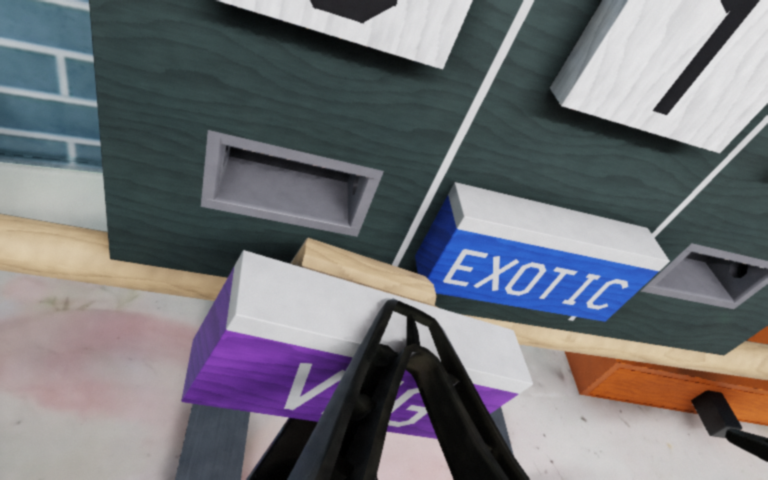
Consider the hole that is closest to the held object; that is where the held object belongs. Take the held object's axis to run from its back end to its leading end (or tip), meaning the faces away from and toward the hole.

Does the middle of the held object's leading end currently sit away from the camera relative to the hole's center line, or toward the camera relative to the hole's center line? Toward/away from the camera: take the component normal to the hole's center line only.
Away
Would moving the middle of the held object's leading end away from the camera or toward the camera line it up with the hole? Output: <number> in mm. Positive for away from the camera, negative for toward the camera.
-8.9
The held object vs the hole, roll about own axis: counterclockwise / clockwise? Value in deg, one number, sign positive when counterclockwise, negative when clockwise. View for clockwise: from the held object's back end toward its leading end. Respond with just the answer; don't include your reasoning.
-13
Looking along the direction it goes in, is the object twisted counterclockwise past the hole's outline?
No.
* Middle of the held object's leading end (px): (356, 274)
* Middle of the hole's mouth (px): (290, 188)
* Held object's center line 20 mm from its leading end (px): (362, 334)
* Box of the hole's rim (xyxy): [215, 144, 367, 226]
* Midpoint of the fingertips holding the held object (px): (367, 355)
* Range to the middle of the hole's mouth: 14.8 cm
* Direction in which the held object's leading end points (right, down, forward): [-0.12, -0.70, 0.70]
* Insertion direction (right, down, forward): [-0.06, -0.70, 0.71]
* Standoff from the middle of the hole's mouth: 25.7 mm
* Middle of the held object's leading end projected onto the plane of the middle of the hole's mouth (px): (354, 213)
